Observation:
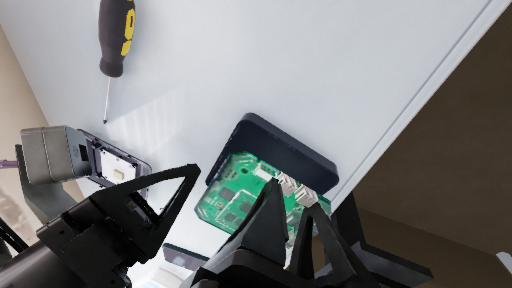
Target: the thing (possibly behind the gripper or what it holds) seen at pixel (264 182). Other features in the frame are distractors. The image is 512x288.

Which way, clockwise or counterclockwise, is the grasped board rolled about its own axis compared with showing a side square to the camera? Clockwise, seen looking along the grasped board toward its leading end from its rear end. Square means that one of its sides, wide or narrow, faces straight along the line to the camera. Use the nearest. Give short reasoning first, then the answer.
Across its leading end, its midline runs from x=209, y=184 to x=301, y=233
Square to the camera, that would run from x=205, y=199 to x=311, y=221
So it's rolled about 24° clockwise
So: Clockwise
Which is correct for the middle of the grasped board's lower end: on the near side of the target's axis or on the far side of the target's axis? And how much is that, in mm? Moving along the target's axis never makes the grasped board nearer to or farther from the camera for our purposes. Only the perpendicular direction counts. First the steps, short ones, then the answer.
Leading end at x=257, y=210, target at x=264, y=182
Gap along the axis ≈ 30.3 mm
Pushed straight in, it lands at x=263, y=187
Its miss has a component of 4.8 px to the far side
Scale that way ≈ 0.65 px/mm
Offset = 4.8 / 0.65 = 7.4 mm
So: 7.4 mm to the far side
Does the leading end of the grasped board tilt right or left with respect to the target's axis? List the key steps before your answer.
Leading end at x=257, y=210
10 mm back along its center line: x=255, y=219
If it were straight, that would be at x=255, y=219
The difference has a component of 0.8 px right
At about 1.11 px/mm, that's 0.8 / 1.11 = 0.7 mm
Its rear end leans asin(0.7 / 10) = 4° that way, so its leading end points left
So: Left
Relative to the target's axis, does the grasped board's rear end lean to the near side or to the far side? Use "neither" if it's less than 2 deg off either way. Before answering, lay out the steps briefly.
Leading end at x=257, y=210
10 mm back along its center line: x=255, y=219
If it were straight, that would be at x=255, y=219
The difference has a component of 0.4 px to the near side
At about 0.65 px/mm, that's 0.4 / 0.65 = 0.6 mm
Its rear end leans asin(0.6 / 10) = 3° that way, so its leading end points to the far side
So: Near side
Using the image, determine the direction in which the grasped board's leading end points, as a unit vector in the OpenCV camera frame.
[0.15, -0.50, 0.85]
